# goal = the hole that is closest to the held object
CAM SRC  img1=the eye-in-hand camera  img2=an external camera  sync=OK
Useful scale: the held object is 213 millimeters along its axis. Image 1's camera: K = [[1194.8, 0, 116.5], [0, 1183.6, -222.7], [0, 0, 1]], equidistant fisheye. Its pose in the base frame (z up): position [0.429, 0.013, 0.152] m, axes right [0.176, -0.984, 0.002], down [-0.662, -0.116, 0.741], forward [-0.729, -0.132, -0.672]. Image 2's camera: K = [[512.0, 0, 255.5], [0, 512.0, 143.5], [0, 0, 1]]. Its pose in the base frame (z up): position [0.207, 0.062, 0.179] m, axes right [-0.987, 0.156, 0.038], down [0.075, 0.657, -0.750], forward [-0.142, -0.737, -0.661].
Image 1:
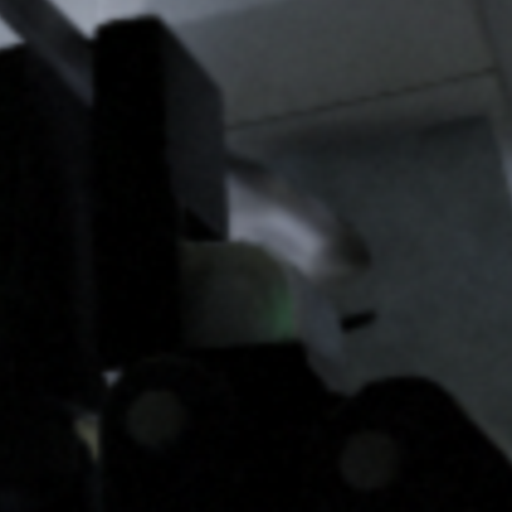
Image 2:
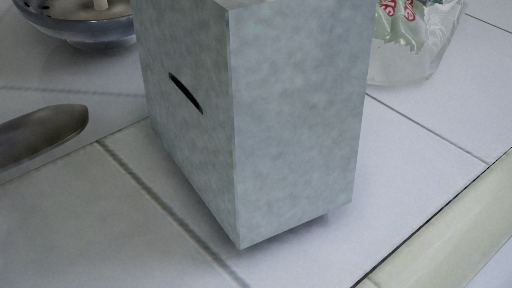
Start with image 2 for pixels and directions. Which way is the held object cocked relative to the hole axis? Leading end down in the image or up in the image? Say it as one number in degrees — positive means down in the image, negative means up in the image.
-9
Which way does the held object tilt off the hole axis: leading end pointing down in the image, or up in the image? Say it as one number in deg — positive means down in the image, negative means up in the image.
-9
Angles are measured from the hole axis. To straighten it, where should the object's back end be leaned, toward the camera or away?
It should be leaned away from the camera.
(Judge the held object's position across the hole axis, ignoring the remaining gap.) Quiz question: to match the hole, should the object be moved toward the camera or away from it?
Toward it
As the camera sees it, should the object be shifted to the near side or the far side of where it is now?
the near side
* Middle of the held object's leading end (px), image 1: [333, 289]
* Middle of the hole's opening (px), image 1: [312, 332]
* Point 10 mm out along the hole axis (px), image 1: [310, 319]
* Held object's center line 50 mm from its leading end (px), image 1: [236, 199]
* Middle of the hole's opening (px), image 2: [184, 90]
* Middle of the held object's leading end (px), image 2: [86, 107]
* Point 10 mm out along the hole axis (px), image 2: [153, 98]
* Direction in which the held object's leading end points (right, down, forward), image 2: [0.72, -0.44, 0.54]
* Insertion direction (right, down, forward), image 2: [0.87, -0.30, 0.39]
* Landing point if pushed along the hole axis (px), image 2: [178, 82]
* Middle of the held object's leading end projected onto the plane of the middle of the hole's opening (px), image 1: [336, 329]
